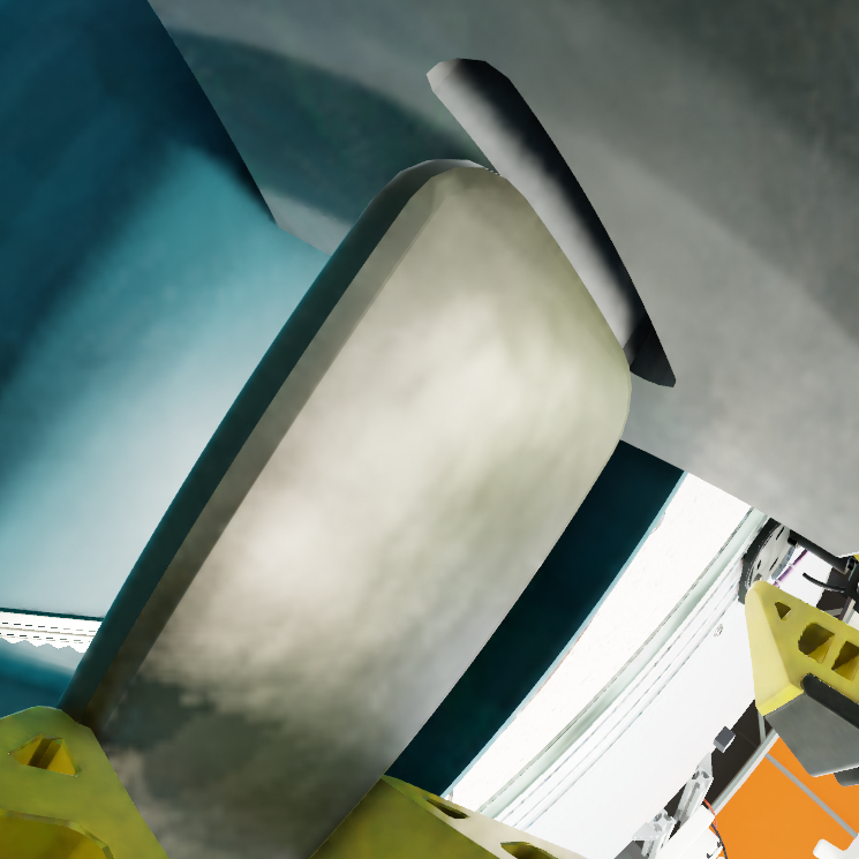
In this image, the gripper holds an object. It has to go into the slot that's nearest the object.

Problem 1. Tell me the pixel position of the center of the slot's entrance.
[581, 247]

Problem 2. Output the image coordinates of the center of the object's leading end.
[565, 272]

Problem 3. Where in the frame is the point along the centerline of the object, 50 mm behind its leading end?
[305, 664]

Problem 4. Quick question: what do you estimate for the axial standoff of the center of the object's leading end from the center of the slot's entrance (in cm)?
0.11 cm

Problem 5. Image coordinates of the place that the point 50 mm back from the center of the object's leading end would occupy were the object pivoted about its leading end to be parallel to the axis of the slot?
[293, 656]

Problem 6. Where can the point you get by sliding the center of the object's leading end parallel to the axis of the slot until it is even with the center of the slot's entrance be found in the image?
[570, 265]

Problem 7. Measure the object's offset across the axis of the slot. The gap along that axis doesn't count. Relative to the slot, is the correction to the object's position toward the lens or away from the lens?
Toward the lens

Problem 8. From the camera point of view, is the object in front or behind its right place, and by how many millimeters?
Behind, 4.6 mm

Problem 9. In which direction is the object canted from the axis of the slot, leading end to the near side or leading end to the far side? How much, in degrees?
0 degrees

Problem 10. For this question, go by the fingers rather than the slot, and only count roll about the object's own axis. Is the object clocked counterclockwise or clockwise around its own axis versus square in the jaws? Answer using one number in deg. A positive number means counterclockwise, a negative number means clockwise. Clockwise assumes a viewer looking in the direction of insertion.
0

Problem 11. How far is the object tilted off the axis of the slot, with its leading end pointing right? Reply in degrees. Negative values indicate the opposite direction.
-2

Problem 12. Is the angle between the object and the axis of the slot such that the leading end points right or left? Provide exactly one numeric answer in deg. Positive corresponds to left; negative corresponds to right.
2
